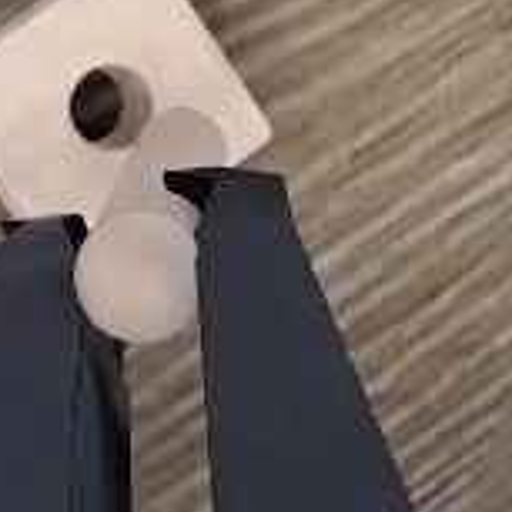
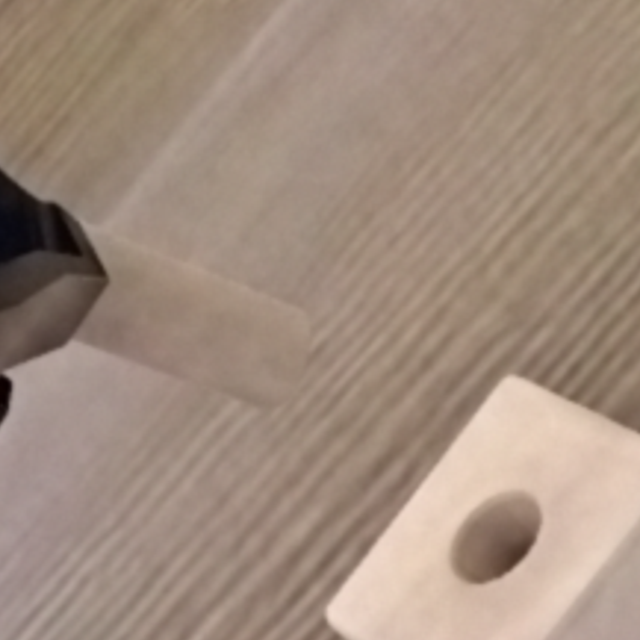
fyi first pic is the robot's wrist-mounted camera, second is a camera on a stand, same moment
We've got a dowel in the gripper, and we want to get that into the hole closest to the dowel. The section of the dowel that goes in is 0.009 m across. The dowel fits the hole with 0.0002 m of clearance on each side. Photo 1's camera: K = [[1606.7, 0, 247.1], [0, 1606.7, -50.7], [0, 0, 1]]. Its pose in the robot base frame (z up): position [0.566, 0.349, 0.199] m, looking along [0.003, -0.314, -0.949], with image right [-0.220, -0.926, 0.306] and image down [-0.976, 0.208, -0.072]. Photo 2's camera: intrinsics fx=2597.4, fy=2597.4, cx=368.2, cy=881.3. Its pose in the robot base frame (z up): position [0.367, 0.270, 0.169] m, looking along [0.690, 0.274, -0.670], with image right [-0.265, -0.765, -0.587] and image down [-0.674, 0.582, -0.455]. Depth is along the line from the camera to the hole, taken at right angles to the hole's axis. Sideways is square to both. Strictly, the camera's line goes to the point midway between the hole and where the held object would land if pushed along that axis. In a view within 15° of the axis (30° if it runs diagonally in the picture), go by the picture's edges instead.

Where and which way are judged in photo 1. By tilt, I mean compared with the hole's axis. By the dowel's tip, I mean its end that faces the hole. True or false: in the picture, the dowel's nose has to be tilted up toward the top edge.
False
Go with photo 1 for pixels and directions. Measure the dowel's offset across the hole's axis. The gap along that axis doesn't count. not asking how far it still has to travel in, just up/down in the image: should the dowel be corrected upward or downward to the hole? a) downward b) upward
b
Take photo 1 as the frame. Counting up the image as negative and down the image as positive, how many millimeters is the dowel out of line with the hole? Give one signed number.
+3.7 mm
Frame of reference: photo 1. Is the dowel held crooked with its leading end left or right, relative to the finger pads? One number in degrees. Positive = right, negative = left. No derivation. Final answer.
+0.5
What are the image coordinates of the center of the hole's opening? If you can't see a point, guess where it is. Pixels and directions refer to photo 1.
(112, 107)
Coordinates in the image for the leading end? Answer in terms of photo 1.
(181, 152)
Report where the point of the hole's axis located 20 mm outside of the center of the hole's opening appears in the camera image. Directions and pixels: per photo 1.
(155, 111)
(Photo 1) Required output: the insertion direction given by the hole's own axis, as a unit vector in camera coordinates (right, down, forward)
[-0.31, 0.07, 0.95]
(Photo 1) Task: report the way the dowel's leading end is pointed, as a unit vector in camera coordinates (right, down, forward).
[0.02, -0.03, 1.00]
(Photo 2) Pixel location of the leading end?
(282, 360)
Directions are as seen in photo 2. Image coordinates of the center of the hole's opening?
(493, 534)
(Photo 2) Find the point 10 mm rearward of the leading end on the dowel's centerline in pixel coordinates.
(181, 321)
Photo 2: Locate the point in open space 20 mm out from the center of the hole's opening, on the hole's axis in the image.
(366, 410)
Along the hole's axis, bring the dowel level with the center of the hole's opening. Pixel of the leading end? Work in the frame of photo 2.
(493, 565)
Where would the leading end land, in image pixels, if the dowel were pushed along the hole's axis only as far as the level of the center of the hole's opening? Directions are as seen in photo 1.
(108, 139)
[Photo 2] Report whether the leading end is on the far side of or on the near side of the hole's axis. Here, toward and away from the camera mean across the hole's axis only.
near side
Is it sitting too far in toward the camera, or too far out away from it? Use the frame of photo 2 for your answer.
Too far in toward the camera
